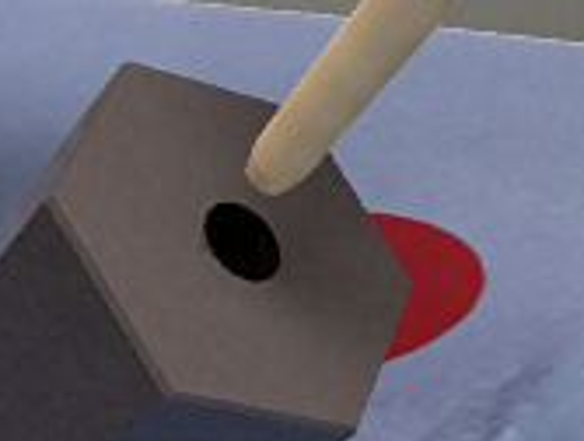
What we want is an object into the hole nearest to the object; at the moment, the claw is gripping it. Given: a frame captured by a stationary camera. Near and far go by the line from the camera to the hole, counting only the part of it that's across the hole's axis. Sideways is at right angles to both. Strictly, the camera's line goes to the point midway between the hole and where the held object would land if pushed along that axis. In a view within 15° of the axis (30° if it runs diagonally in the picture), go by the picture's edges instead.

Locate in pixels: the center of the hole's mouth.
[242, 241]
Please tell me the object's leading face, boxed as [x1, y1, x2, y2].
[239, 154, 291, 201]
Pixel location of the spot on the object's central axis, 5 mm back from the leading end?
[317, 113]
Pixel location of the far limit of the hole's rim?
[264, 220]
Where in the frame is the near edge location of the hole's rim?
[220, 264]
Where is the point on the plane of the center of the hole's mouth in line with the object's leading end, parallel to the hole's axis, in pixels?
[208, 235]
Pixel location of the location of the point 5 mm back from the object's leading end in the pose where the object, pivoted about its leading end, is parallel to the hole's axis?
[322, 120]
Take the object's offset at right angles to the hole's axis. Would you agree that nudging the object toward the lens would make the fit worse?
Yes
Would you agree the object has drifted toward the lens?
Yes
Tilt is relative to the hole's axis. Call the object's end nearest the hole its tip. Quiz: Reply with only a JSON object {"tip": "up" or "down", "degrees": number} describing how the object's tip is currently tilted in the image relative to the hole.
{"tip": "down", "degrees": 5}
